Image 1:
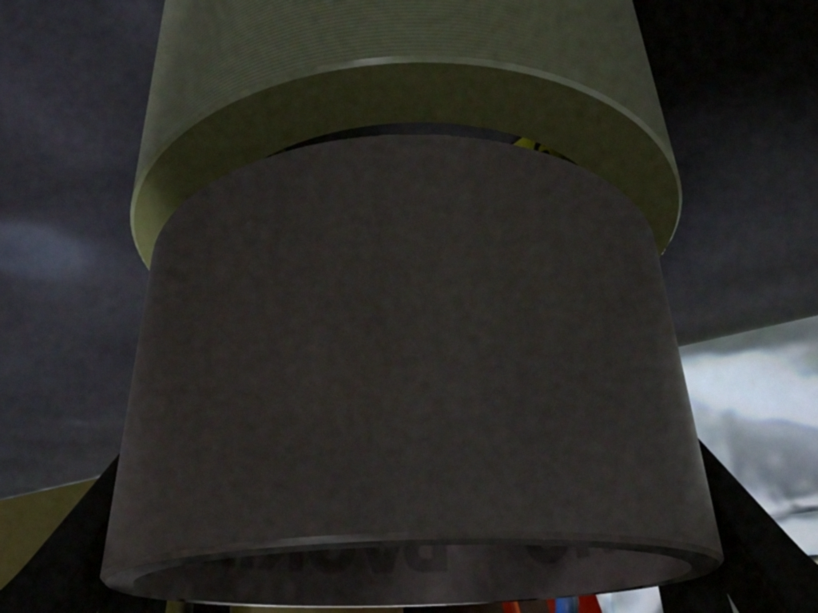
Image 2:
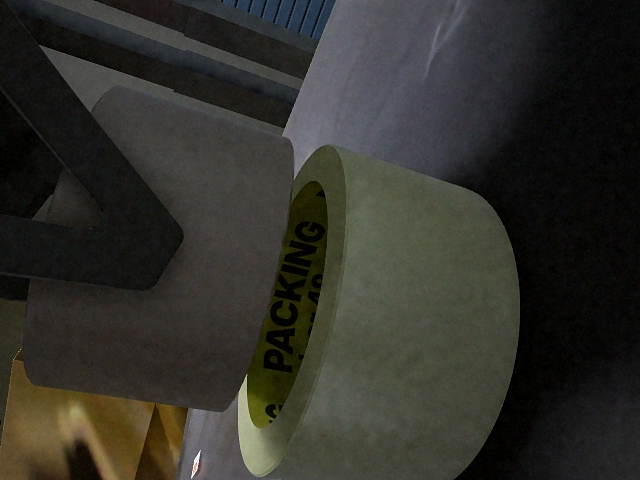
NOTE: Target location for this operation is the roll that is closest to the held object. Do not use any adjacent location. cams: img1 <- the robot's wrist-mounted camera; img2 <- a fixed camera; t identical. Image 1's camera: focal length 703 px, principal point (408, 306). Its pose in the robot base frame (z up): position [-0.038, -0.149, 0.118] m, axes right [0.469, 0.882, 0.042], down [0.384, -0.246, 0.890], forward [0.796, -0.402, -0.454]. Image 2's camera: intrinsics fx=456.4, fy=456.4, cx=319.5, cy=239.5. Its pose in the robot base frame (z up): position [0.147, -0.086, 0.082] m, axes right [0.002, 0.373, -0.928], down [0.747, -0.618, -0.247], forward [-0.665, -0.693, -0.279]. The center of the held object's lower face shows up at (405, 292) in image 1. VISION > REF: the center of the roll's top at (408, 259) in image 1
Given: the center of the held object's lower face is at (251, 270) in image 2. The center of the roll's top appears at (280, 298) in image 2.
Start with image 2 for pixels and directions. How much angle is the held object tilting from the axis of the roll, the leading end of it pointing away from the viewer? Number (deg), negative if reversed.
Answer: -1

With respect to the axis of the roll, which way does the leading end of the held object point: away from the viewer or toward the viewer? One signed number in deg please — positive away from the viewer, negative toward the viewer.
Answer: -1

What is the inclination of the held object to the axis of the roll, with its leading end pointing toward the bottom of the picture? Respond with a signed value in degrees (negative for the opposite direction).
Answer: 0

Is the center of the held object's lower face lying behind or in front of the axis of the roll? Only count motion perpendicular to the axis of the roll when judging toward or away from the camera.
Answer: Behind

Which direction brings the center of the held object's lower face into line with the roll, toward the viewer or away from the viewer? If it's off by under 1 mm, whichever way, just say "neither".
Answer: Toward

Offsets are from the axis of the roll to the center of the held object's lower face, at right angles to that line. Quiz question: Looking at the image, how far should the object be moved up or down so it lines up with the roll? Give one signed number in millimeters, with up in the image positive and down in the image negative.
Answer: -6.5 mm

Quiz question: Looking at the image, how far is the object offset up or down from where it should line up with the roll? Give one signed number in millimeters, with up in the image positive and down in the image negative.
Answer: +6.5 mm
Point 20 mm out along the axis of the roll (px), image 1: (413, 355)
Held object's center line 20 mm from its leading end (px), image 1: (408, 400)
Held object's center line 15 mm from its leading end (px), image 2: (203, 259)
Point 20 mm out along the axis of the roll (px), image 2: (217, 284)
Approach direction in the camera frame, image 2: [0.93, 0.25, 0.28]
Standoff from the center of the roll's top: 10.8 mm
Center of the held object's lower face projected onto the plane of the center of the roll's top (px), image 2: (284, 277)
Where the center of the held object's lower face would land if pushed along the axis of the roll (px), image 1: (402, 241)

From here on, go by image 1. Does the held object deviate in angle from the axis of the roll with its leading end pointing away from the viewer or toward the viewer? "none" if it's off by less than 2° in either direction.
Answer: none

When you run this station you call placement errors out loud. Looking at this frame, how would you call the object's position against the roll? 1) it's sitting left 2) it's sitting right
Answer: 1

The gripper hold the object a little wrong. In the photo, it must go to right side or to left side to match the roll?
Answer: Right side
